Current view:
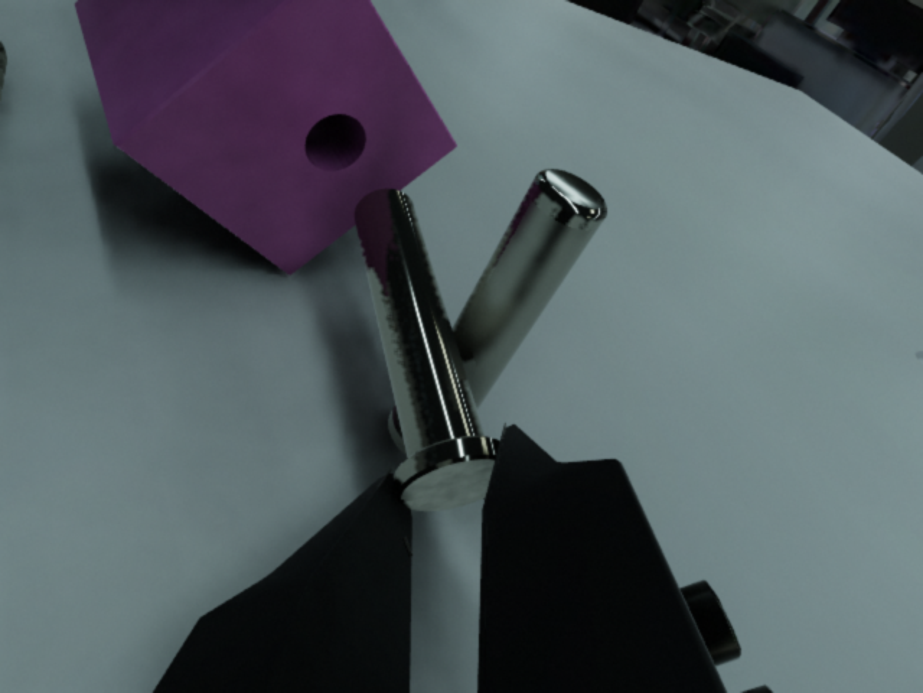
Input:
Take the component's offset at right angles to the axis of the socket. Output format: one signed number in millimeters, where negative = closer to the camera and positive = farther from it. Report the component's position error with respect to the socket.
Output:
7.7
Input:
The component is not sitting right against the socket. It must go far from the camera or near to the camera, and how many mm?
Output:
Near to the camera, by 7.7 mm.
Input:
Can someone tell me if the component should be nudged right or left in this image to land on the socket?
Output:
It should be nudged left.
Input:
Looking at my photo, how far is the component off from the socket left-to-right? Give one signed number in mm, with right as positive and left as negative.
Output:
+1.0 mm
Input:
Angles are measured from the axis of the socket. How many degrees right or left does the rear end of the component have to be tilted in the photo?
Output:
12.0° right.
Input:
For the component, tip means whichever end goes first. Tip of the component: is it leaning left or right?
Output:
Right.
